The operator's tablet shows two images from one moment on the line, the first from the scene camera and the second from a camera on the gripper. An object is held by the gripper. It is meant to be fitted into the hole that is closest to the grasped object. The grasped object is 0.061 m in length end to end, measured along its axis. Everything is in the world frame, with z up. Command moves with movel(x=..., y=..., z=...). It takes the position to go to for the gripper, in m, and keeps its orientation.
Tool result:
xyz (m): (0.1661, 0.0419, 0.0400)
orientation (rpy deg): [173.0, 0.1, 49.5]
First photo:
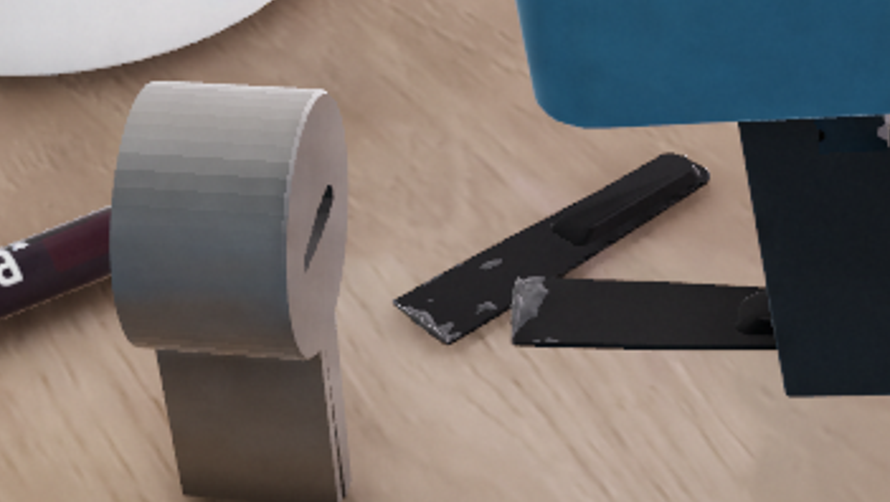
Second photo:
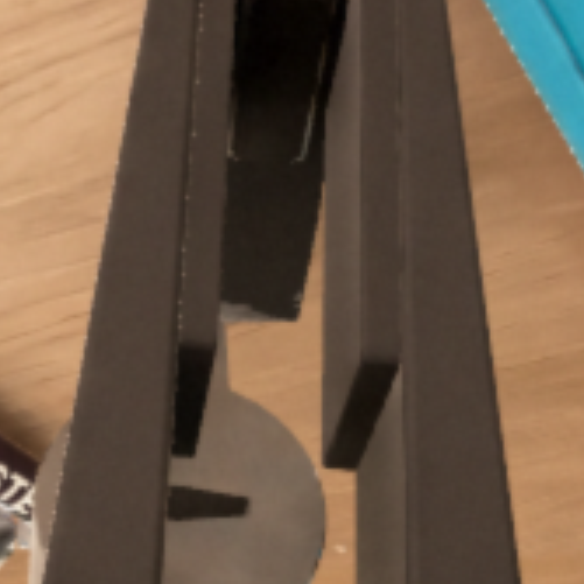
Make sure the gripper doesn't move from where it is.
movel(x=0.1661, y=0.0419, z=0.0400)
